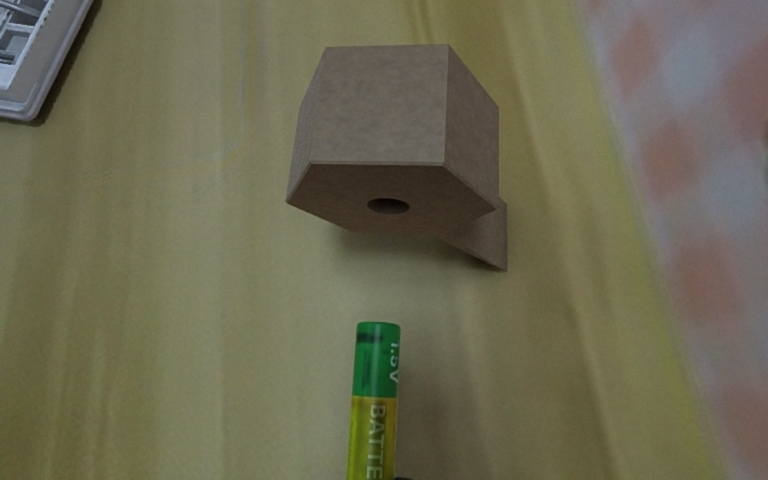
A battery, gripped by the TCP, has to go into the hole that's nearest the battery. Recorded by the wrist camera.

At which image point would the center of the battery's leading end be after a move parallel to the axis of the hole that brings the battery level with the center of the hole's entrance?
(388, 202)

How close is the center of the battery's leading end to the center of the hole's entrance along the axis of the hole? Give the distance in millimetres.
30.7 mm

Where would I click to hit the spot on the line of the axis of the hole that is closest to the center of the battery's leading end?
(379, 324)

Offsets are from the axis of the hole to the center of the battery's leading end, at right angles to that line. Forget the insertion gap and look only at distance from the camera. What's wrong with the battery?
Too close to the camera.

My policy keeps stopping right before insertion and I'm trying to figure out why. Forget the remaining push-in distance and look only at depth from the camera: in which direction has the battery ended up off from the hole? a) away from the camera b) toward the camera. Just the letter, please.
b

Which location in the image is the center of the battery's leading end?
(378, 323)

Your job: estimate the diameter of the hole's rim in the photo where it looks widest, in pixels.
44 px

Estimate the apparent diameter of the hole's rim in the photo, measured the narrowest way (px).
16 px

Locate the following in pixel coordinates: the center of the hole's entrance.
(388, 206)

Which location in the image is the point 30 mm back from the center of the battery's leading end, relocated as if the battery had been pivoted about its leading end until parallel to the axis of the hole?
(367, 464)

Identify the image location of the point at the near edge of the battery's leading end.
(379, 321)

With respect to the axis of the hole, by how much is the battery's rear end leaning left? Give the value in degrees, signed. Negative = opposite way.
-1

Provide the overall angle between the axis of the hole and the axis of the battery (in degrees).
2°
